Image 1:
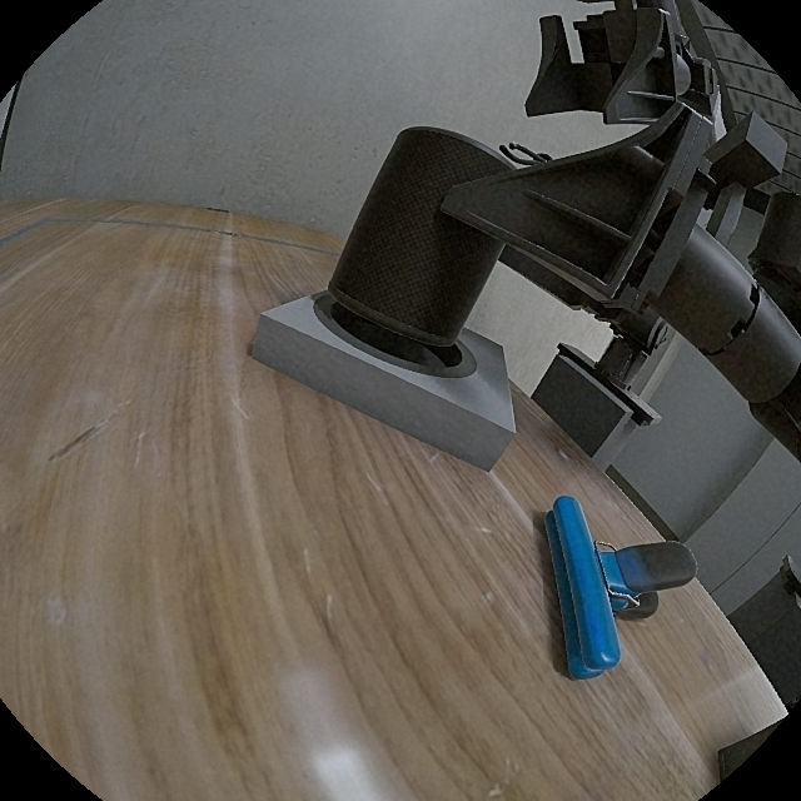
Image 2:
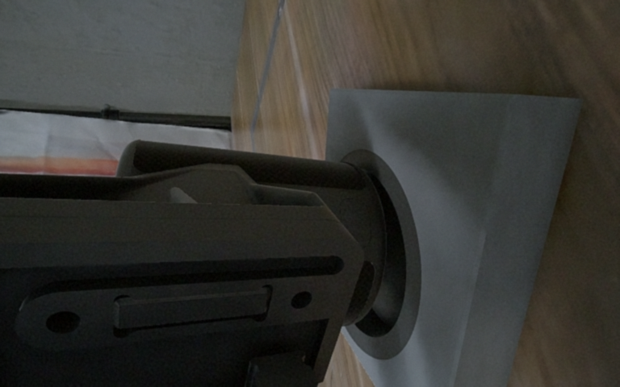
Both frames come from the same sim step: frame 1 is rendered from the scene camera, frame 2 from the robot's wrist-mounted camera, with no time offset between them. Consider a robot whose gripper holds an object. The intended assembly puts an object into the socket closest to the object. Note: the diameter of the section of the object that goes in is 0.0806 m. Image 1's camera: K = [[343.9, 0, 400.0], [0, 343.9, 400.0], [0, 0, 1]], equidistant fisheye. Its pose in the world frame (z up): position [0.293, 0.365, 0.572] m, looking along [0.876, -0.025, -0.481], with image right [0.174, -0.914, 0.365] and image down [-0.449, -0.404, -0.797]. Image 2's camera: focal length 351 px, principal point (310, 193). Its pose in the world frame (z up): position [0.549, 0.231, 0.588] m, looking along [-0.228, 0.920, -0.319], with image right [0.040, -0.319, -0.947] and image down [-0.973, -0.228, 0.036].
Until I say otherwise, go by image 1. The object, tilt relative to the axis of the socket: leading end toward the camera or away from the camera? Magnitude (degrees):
Toward, 6°
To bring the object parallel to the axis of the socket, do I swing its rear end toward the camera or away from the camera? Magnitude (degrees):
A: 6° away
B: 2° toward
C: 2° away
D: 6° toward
D
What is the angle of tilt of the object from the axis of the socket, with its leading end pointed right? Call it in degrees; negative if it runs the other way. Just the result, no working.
-2
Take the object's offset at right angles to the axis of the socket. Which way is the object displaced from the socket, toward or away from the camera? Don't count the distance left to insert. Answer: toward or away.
away
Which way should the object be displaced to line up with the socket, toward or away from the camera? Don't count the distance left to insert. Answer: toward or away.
toward
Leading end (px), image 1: (390, 316)
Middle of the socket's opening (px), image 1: (398, 329)
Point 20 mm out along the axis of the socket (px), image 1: (411, 298)
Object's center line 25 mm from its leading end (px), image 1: (408, 277)
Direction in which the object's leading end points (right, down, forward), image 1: [-0.41, 0.83, 0.38]
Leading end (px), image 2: (344, 241)
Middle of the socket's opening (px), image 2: (358, 250)
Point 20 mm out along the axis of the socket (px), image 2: (321, 254)
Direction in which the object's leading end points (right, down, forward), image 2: [0.93, 0.07, 0.37]
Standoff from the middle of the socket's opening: 0.5 cm
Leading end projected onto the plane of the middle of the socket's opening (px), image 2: (353, 240)
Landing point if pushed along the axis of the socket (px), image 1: (388, 323)
